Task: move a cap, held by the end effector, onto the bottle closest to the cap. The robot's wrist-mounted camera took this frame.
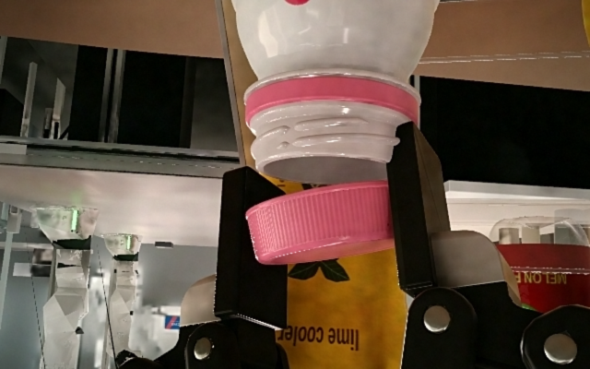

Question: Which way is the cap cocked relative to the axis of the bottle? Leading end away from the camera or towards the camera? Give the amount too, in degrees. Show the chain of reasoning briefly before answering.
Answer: If it were straight, the cap would be seen about 81° from end-on
It's seen about 80° from end-on
Its tail end leans 81 - 80 = 1° towards the camera, so its leading end points away from the camera
Answer: Away, 1°
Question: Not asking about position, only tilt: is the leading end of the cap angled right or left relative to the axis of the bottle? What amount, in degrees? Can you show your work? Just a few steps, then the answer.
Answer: Leading end at (330, 202)
10 mm back along its center line: (337, 244)
If it were straight, that would be at (329, 244)
The difference has a component of 7.8 px right
At about 4.25 px/mm, that's 7.8 / 4.25 = 1.8 mm
Its tail end leans asin(1.8 / 10) = 10° that way, so its leading end points left
Answer: Left, 10°
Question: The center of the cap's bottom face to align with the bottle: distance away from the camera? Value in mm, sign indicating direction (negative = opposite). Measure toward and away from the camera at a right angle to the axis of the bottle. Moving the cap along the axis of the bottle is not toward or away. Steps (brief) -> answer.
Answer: Leading end at (330, 202), bottle at (329, 172)
Gap along the axis ≈ 6.5 mm
Pushed straight on, it lands at (331, 176)
Its miss has a component of 4.0 px away from the camera
Scale that way ≈ 0.85 px/mm
Offset = 4.0 / 0.85 = 4.7 mm
Answer: -4.7
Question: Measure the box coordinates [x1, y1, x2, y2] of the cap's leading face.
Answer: [246, 180, 416, 220]
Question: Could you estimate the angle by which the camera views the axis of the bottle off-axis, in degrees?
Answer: 78°
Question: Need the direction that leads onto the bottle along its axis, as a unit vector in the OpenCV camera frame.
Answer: [0.04, -0.98, 0.18]
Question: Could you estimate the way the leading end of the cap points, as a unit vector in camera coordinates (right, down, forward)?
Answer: [-0.14, -0.97, 0.22]
